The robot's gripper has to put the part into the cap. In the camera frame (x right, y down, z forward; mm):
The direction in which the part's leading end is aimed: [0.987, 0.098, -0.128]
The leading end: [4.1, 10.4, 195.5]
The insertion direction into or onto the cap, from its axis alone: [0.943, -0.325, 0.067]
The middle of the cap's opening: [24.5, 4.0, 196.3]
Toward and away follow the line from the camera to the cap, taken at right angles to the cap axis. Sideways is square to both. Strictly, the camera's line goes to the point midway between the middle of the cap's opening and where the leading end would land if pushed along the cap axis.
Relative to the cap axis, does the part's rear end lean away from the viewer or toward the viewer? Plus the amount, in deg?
away, 10°
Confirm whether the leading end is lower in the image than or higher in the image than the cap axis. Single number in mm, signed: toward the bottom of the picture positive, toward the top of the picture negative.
-1
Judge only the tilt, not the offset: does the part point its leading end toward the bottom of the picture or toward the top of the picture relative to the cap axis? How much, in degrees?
down, 25°
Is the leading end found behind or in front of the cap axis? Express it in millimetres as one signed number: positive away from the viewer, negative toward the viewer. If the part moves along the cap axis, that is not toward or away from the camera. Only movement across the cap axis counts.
1
